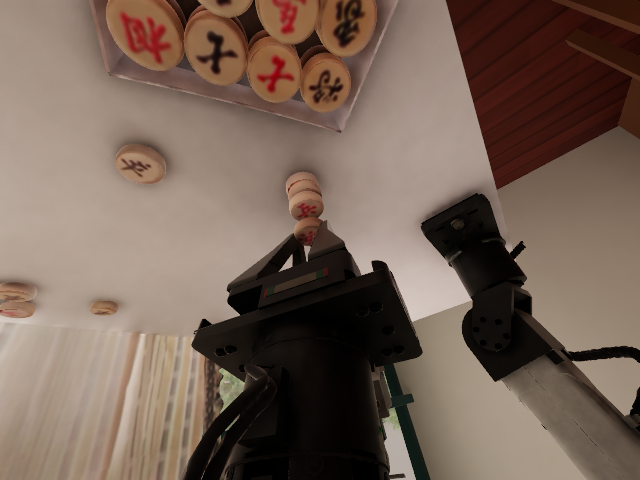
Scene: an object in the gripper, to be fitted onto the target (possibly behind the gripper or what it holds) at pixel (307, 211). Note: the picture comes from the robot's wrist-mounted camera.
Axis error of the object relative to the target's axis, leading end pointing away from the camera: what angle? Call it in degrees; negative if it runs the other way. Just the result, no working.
5

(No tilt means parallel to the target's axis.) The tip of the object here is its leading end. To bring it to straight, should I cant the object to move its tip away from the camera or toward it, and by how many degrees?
Tip toward the camera, 5°
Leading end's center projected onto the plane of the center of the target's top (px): (309, 225)
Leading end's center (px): (310, 227)
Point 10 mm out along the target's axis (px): (309, 221)
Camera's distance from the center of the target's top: 19.5 cm
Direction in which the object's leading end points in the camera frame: [-0.12, -0.77, 0.63]
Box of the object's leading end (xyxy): [294, 216, 326, 237]

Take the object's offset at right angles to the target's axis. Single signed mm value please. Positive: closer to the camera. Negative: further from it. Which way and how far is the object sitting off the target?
-17
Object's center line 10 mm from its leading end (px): (311, 236)

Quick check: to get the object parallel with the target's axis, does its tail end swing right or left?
Right

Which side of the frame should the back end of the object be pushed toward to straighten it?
Right
